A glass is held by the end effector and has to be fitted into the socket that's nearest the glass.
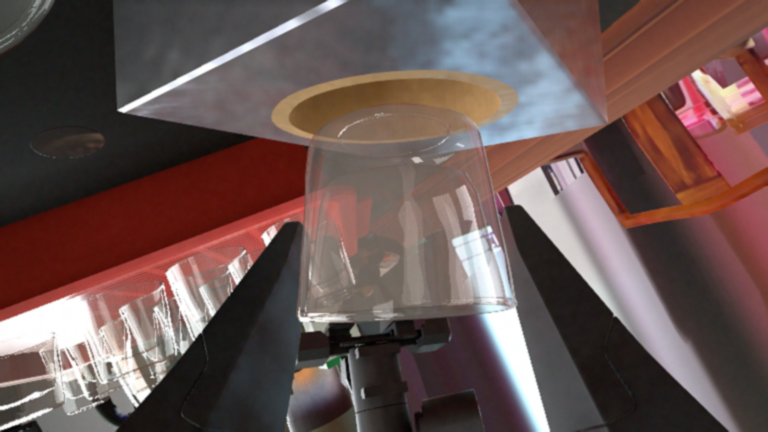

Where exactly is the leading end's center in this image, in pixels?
(395, 135)
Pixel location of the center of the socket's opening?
(394, 117)
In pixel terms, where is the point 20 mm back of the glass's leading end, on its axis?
(399, 206)
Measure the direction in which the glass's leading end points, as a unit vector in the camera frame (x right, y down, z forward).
[-0.04, -0.98, 0.19]
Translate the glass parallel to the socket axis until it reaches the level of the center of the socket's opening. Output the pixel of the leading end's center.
(394, 119)
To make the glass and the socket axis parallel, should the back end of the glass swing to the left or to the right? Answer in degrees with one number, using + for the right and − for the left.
0
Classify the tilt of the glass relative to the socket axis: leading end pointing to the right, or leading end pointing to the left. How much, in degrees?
0 degrees
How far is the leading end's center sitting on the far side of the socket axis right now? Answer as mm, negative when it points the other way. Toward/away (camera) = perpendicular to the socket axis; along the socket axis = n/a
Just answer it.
2.5
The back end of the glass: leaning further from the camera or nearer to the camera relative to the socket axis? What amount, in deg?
Nearer, 9 degrees
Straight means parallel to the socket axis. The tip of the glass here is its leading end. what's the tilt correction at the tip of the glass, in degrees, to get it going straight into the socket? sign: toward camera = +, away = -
+9°
